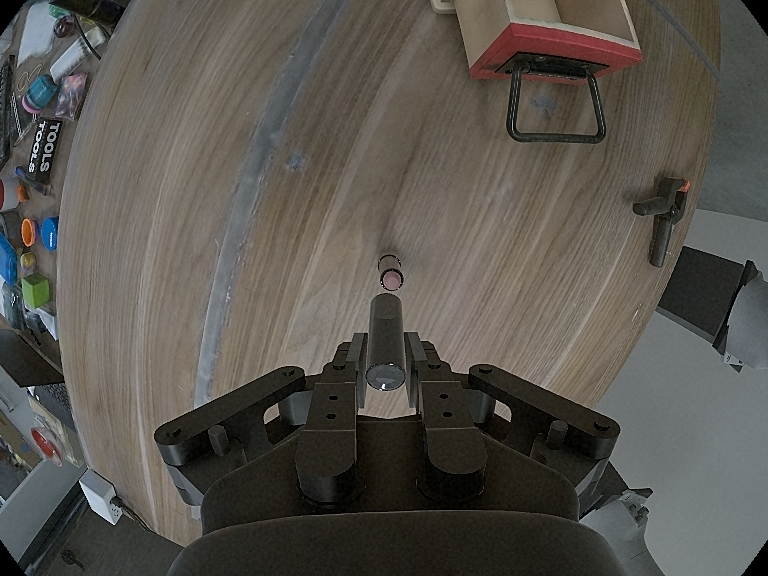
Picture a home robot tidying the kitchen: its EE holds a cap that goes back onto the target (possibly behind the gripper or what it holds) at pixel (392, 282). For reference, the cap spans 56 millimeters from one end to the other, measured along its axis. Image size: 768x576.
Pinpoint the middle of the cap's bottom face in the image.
x=386, y=306
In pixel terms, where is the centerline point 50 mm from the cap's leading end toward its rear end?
x=386, y=368
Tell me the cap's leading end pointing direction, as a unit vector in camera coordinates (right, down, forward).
[0.01, -0.51, 0.86]
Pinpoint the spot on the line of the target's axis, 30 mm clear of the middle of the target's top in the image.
x=395, y=297
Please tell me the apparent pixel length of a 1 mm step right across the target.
1.5
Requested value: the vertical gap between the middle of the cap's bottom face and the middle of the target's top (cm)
2.52 cm
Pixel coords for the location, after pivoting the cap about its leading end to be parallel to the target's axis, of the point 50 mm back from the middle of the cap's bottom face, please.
x=390, y=347
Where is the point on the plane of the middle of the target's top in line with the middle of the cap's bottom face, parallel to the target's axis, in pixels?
x=384, y=293
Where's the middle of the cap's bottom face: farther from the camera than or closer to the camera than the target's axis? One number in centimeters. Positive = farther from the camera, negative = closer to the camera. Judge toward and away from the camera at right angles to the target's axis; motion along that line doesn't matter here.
0.62
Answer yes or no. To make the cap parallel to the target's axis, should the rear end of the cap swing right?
Yes
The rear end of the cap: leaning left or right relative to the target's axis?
Left
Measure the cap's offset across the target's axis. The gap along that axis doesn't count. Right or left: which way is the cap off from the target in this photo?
It's off to the left.
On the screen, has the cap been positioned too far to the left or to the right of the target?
It has been positioned too far to the left.
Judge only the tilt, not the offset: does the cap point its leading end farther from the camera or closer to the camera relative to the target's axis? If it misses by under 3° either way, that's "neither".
Closer
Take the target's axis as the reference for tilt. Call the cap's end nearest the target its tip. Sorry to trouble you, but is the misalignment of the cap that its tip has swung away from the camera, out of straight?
No
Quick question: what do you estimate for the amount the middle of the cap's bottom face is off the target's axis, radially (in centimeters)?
0.86 cm
